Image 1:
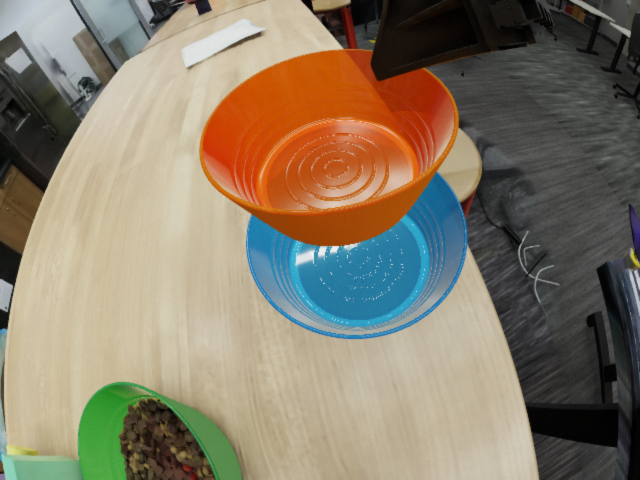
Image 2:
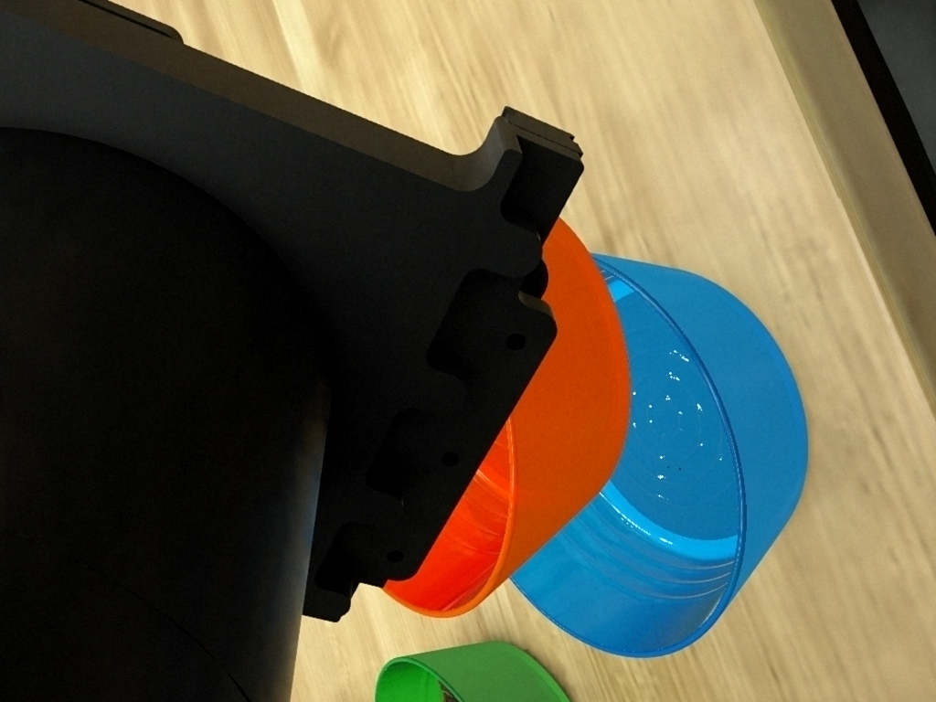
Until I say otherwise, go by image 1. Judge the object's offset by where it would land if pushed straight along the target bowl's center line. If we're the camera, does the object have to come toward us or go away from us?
toward us
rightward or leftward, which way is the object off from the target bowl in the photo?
leftward
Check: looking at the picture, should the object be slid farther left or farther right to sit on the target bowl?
Farther right
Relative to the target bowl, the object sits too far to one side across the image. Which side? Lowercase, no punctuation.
left
